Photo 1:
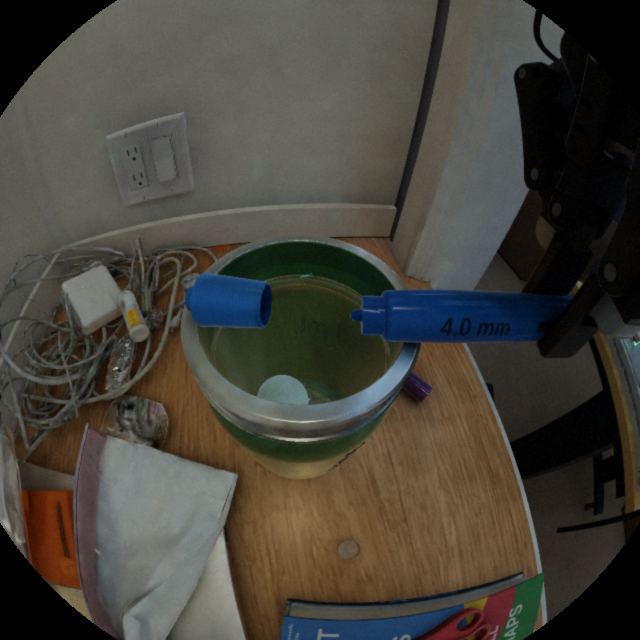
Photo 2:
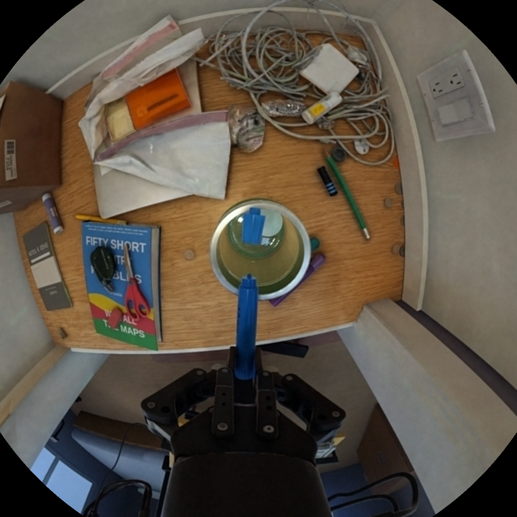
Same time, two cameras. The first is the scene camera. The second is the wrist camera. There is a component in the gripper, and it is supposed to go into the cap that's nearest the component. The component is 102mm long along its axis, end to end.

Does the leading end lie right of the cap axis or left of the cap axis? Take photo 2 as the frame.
right
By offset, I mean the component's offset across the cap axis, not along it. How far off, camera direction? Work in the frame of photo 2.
3 mm too far from the camera.
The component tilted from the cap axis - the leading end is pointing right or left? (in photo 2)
left
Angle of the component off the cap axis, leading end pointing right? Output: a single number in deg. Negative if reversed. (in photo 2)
-3.5
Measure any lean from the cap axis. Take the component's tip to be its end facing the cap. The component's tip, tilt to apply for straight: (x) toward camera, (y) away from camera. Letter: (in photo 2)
x
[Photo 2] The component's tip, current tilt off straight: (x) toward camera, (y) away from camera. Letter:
y
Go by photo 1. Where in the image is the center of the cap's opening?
(266,305)
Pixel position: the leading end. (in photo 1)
(349,315)
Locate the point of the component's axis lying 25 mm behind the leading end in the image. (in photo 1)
(426,316)
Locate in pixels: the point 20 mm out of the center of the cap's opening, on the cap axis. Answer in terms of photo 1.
(331,311)
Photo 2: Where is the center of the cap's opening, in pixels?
(251,242)
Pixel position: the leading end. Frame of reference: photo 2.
(249,273)
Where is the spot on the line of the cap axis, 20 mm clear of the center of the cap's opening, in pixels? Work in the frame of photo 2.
(248,267)
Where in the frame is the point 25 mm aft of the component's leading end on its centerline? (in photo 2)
(247,302)
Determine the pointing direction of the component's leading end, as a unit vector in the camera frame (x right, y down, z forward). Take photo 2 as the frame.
[0.06, -0.99, -0.12]
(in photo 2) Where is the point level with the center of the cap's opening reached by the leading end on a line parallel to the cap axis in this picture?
(253,242)
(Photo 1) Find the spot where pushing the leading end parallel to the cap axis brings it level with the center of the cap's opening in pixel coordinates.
(268,307)
